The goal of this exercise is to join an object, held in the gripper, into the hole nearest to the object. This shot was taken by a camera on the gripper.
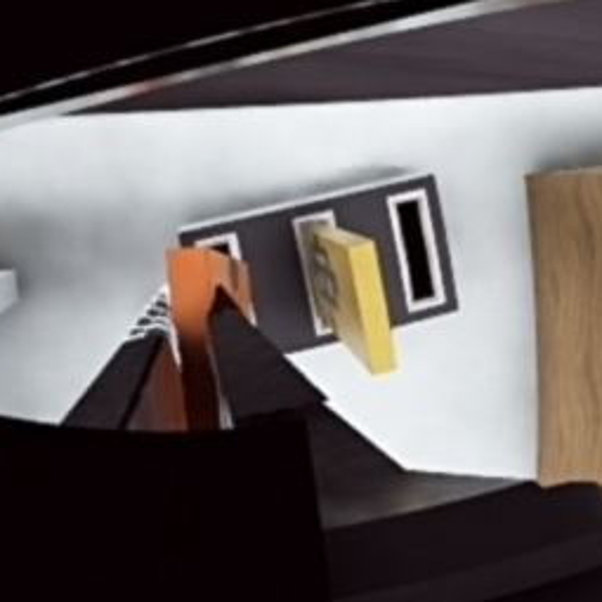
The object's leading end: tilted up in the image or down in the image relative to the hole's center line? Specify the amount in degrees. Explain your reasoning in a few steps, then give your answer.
Leading end at (240, 319)
50 mm back along its center line: (222, 331)
If it were straight, that would be at (253, 364)
The difference has a component of 31.7 px up in the image
At about 4.26 px/mm, that's 31.7 / 4.26 = 7.4 mm
Its back end leans asin(7.4 / 50) = 9° that way, so its leading end points down in the image
So: Down, 9 degrees
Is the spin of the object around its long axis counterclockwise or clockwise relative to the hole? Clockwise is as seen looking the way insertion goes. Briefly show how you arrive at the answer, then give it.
Across its leading end, its midline runs from (235, 263) to (244, 376)
Matched to the hole, that would run from (228, 264) to (252, 375)
So it's rolled about 7° clockwise
So: Clockwise
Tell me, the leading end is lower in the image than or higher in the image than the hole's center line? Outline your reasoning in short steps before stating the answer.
Leading end at (240, 319), hole at (228, 296)
Gap along the axis ≈ 28.9 mm
Pushed straight in, it lands at (235, 302)
Its miss has a component of 6.4 px down in the image
Scale that way ≈ 2.89 px/mm
Offset = 6.4 / 2.89 = 2.2 mm
So: Lower
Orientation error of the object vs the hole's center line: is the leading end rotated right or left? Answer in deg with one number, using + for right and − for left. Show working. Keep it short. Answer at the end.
Leading end at (240, 319)
50 mm back along its center line: (222, 331)
If it were straight, that would be at (253, 364)
The difference has a component of 31.9 px left
At about 4.41 px/mm, that's 31.9 / 4.41 = 7.2 mm
Its back end leans asin(7.2 / 50) = 8° that way, so its leading end points right
So: 8
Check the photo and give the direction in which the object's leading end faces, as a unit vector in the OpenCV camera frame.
[0.14, 0.09, 0.99]
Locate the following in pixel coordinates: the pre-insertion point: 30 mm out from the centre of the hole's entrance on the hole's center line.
(232, 313)
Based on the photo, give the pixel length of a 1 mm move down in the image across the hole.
2.9
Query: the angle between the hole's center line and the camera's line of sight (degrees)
10 degrees
